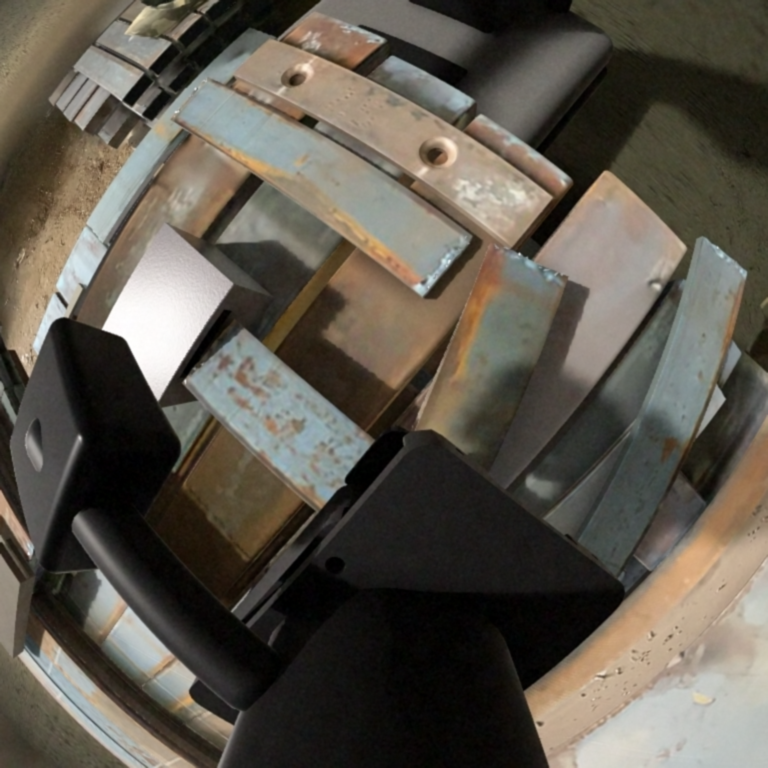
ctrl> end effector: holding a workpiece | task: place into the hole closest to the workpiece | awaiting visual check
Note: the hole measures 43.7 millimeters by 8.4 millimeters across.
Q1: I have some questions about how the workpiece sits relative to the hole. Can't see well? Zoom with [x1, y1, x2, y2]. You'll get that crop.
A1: [120, 230, 410, 520]
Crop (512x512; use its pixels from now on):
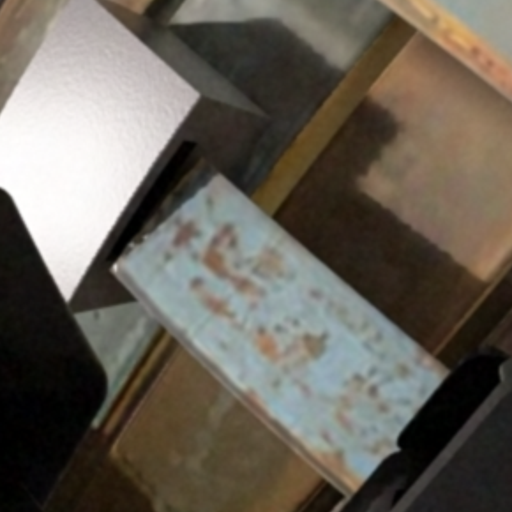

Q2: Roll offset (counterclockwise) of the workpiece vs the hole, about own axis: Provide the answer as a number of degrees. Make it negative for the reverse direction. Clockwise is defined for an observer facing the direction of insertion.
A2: -13.9

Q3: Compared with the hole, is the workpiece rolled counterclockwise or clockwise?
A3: Clockwise

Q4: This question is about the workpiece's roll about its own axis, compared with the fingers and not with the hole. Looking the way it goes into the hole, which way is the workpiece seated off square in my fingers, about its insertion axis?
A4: Clockwise

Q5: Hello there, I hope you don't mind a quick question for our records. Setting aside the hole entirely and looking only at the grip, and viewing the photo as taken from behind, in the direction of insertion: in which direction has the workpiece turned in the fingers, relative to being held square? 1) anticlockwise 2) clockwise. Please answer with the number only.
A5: 2

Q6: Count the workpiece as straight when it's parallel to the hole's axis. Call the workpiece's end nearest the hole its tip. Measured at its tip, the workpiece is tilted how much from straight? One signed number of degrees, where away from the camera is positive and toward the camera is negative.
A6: +4.2°

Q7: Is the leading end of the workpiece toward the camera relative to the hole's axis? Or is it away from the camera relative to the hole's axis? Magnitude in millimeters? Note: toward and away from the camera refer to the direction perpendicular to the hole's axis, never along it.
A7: Away, 4 mm
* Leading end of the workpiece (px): (157, 214)
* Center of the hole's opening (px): (148, 202)
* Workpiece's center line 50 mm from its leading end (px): (275, 326)
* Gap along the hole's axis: 3 mm
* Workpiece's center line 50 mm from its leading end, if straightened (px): (277, 329)
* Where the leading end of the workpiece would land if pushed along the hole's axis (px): (151, 208)
